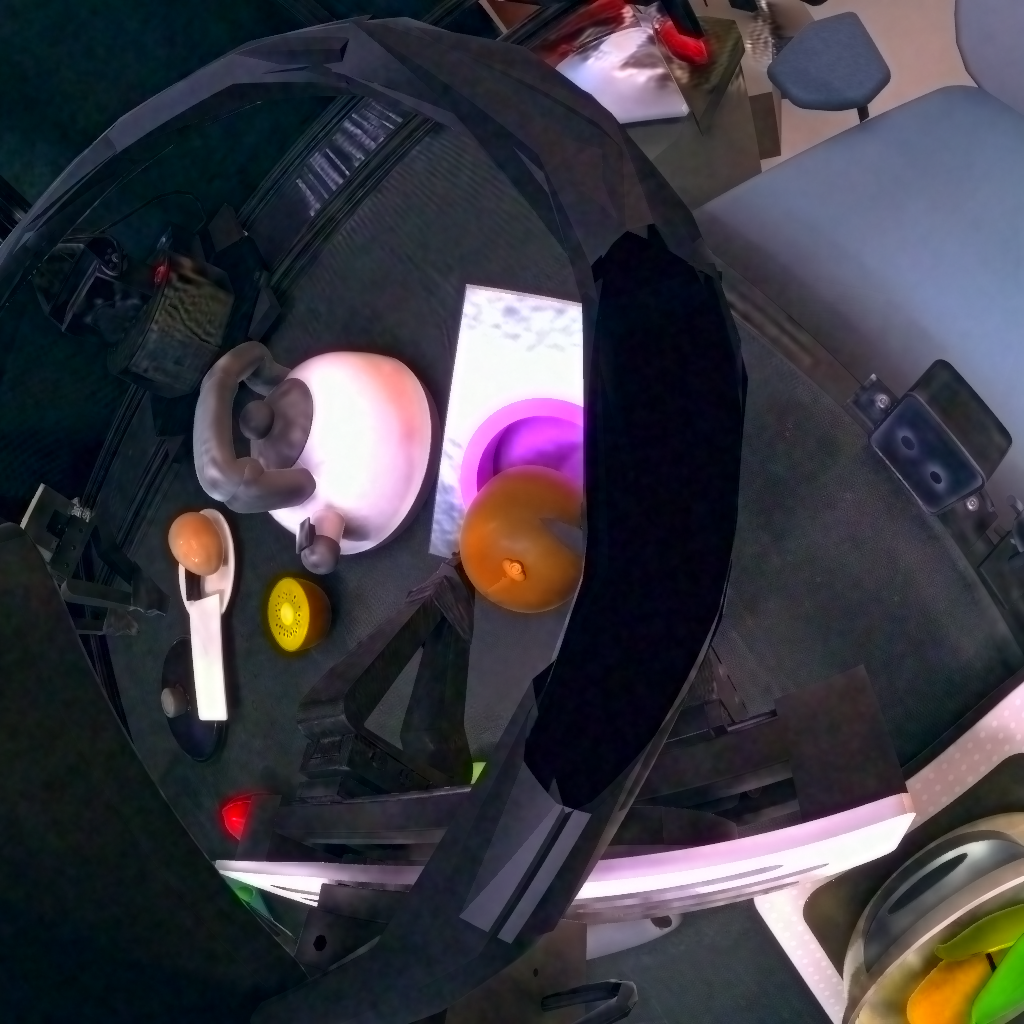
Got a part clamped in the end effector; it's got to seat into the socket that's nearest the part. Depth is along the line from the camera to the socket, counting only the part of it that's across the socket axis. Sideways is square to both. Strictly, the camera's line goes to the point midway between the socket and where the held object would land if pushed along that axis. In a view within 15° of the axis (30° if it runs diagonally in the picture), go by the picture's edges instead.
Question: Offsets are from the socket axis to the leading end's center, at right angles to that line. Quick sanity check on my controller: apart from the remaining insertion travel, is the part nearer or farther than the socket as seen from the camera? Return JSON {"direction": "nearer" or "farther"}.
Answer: {"direction": "farther"}
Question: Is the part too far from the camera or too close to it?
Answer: Too far from the camera, by 14.3 mm.
